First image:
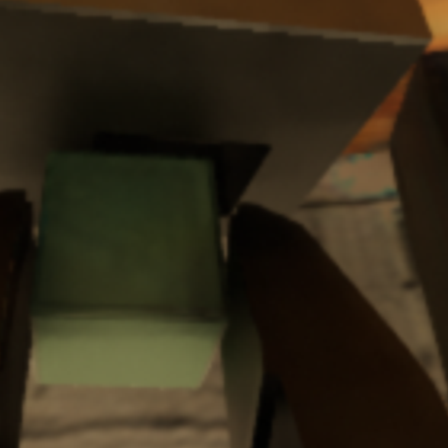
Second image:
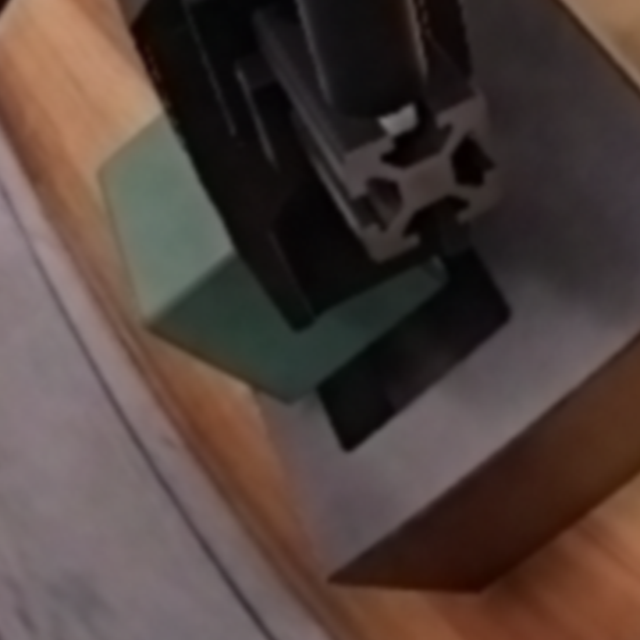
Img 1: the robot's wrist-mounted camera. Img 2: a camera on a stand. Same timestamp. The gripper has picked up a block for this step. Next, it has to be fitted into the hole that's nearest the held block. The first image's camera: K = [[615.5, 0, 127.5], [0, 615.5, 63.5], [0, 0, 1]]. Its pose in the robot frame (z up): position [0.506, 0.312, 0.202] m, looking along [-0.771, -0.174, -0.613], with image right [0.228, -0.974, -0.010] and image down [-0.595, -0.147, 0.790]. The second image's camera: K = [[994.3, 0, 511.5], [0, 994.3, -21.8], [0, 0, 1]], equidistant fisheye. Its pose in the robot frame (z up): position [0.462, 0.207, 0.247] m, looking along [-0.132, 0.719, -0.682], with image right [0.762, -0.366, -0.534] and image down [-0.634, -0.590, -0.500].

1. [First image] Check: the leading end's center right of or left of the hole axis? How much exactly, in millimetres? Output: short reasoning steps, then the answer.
Leading end at (125, 196), hole at (169, 179)
Gap along the axis ≈ 2.2 mm
Pushed straight in, it lands at (125, 186)
Its miss has a component of 44.4 px left
Scale that way ≈ 5.17 px/mm
Offset = 44.4 / 5.17 = 8.6 mm
=> left, 8.6 mm
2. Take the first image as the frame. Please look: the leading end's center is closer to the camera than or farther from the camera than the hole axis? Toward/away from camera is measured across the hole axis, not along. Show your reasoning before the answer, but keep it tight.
The first image: leading end at (125, 196), hole at (169, 179)
The second image: leading end at (330, 273), hole at (381, 301)
Let g be the gap along the axis, d the offset away from the first image's camera, and s the offset to the right in the first image
s ≈ -8.6 mm
In the first image it looks 3.1 mm out along the axis: 0.89 g + 0.46 d + 0.02 s = 3.1
In the second image it looks -0.8 mm across the axis (down is positive): 0.92 d + 0.4 s = -0.8
Solving: g = 2.2 mm, d = 2.9 mm
=> farther
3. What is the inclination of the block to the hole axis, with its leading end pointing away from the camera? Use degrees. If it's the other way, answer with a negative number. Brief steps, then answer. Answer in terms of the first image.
If it were straight, the block would be seen about 64° from end-on
It's seen about 56° from end-on
Its tail end leans 64 - 56 = 8° closer to the camera, so its leading end points farther from the camera
=> 8
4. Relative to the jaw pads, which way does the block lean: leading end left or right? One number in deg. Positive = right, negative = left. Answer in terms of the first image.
0
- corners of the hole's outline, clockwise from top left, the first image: (94, 131), (273, 144), (229, 217), (82, 208)
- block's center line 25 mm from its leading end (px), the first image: (124, 326)
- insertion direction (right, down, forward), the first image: [0.01, -0.79, 0.61]
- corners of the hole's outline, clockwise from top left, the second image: (273, 287), (416, 153), (514, 315), (345, 457)
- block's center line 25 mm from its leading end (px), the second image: (218, 191)
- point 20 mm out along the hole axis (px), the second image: (278, 256)
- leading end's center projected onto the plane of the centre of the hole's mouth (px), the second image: (341, 277)
